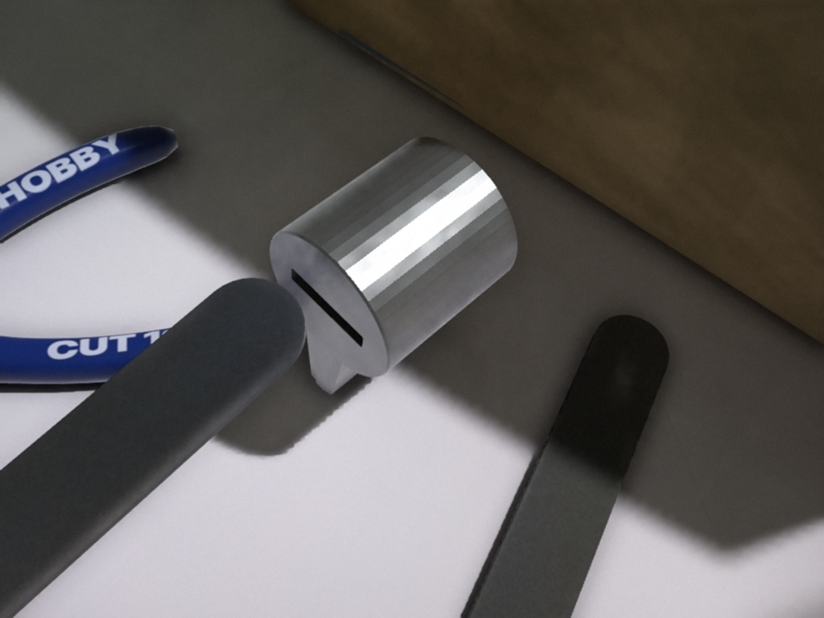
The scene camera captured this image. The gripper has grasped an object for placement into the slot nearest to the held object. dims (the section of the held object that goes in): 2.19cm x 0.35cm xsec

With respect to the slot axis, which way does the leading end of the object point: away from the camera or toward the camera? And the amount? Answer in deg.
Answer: 7° toward
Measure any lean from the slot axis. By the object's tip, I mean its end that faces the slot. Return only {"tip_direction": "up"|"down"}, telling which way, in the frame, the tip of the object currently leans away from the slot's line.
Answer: {"tip_direction": "up"}
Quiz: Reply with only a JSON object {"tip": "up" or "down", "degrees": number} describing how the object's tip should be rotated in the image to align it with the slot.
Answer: {"tip": "down", "degrees": 4}
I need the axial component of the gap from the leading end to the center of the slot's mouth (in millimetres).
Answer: 8.0
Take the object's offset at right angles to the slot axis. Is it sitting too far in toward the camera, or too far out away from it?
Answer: Too far in toward the camera
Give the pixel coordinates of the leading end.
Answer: x=291, y=295
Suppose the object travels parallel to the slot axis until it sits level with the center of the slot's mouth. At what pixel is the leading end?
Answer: x=320, y=273
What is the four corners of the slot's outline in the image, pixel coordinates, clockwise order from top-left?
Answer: x=291, y=267, x=363, y=337, x=361, y=348, x=291, y=278
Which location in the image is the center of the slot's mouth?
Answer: x=326, y=307
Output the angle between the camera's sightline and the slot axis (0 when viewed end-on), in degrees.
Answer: 69
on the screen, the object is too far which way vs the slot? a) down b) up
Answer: b
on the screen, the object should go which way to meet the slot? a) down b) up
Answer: a
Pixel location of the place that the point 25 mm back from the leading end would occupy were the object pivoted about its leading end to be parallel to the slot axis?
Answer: x=192, y=367
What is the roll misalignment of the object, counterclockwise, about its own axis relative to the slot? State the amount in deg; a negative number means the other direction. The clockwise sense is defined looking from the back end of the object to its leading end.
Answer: -3
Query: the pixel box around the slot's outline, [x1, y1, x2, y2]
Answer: [291, 267, 363, 348]
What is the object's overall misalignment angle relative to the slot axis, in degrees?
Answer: 8
